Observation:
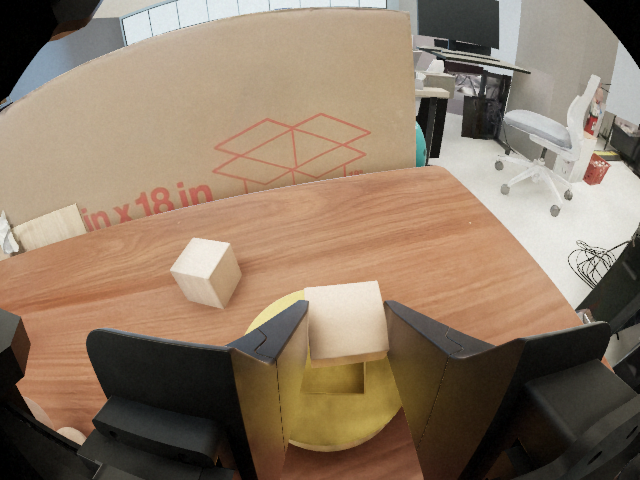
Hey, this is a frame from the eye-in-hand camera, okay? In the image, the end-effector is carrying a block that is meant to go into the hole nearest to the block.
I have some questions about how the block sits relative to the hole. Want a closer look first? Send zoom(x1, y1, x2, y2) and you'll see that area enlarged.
zoom(230, 220, 450, 440)
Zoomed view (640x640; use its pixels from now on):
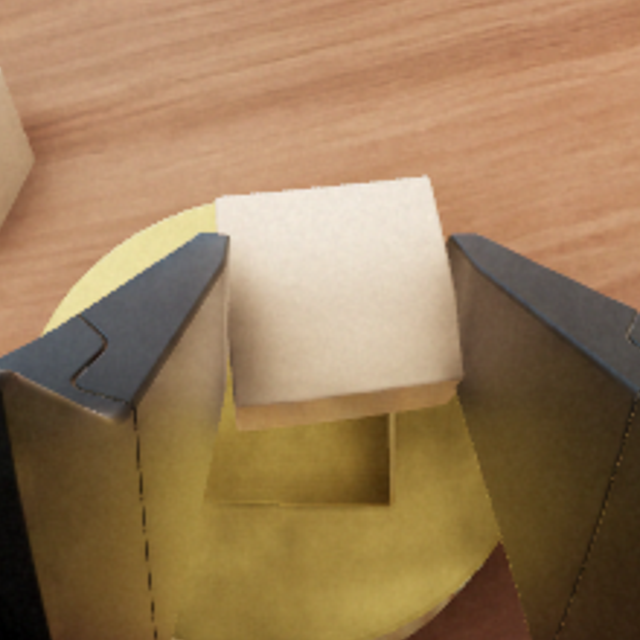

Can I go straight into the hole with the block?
Not yet. Swing the block's tail end 3 degrees left and 11 degrees away from the camera, pivoting on its lower end. Roll it 9 degrees clockwise, as seen from its tail end. Move the block 8 mm left and 7 mm toward the camera. Then slide it straight in.

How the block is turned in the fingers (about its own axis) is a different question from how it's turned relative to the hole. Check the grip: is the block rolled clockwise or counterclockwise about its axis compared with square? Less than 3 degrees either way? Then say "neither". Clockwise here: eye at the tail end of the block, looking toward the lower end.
counterclockwise
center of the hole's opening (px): (276, 396)
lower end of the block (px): (330, 324)
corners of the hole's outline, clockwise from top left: (173, 295), (391, 300), (395, 506), (145, 496)
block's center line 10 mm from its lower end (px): (336, 300)
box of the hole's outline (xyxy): [145, 295, 395, 506]
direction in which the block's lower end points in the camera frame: [-0.01, 0.59, 0.81]
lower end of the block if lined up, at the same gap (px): (273, 370)
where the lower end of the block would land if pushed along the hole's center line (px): (329, 352)
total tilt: 11 degrees
